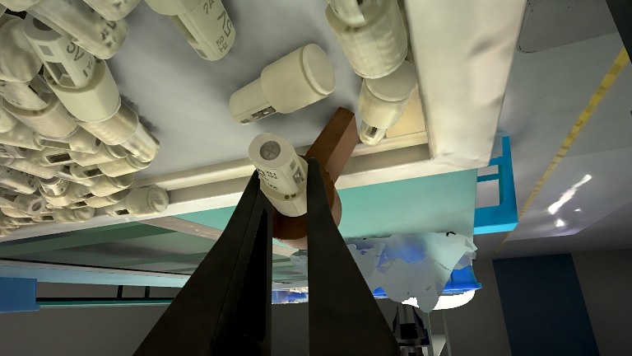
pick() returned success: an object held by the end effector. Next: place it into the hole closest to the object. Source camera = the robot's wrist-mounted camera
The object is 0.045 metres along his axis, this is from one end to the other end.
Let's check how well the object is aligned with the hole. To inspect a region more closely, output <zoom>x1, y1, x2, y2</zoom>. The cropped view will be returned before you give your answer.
<zoom>230, 130, 360, 260</zoom>
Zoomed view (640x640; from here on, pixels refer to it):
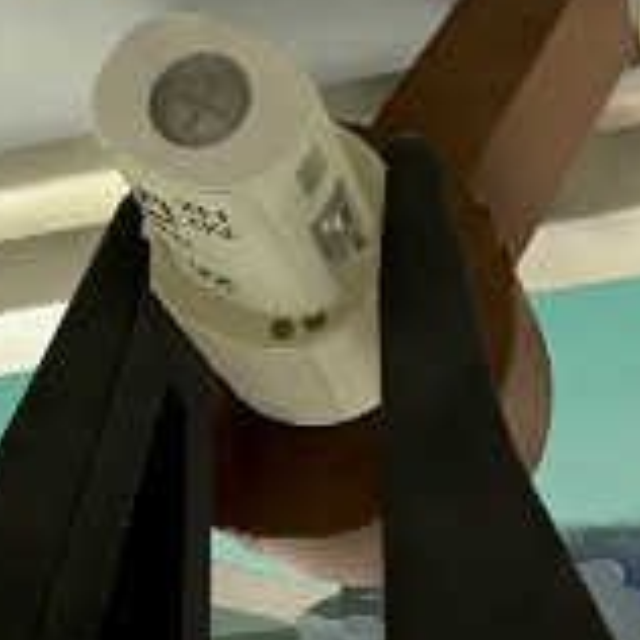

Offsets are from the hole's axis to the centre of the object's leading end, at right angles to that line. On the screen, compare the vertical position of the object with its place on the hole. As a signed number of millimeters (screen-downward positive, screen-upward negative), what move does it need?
-3.5 mm

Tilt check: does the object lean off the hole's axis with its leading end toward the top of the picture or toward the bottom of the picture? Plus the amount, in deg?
down, 2 deg

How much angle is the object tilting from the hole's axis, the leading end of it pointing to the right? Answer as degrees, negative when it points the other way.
-4

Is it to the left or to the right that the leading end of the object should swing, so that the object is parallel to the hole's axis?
right

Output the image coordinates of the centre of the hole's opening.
(299, 320)

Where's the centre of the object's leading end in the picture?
(320, 321)

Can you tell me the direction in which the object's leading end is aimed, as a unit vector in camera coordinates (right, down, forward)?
[0.11, 0.36, 0.93]

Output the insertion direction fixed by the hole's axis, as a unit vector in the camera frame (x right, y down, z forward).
[0.18, 0.32, 0.93]

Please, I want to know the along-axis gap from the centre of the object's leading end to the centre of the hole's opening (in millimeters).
10.7 mm

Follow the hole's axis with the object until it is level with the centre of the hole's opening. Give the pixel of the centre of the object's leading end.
(346, 353)

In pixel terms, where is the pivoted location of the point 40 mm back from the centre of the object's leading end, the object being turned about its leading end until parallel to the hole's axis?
(178, 152)

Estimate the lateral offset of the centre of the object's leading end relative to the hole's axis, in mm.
5.8 mm
